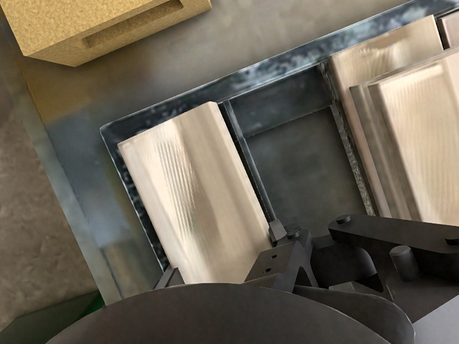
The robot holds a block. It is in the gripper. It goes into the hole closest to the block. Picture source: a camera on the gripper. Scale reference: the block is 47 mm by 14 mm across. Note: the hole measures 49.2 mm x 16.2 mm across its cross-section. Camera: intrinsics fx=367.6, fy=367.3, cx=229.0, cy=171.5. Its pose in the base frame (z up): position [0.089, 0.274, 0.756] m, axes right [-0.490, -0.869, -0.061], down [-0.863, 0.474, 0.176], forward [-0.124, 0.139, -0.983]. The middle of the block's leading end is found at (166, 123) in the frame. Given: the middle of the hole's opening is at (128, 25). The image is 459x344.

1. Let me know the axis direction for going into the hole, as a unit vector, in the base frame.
[0.99, -0.14, 0.00]
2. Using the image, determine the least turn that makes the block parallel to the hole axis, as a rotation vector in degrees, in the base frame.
[-1, -4, -2]
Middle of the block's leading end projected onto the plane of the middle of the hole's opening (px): (127, 25)
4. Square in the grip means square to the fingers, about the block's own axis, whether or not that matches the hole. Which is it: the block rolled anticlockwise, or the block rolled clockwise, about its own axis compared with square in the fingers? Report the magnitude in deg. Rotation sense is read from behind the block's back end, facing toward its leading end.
Anticlockwise, 10°
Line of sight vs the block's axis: 83°
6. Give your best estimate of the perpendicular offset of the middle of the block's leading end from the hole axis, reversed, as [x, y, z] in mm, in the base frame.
[-0.1, -0.8, -0.1]
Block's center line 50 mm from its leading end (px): (210, 224)
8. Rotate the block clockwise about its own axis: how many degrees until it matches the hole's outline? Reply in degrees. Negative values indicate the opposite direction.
6
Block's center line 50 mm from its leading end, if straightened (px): (207, 223)
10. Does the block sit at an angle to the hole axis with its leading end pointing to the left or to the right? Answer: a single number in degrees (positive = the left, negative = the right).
1
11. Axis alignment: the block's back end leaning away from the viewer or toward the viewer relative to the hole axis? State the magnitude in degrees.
Toward, 5°
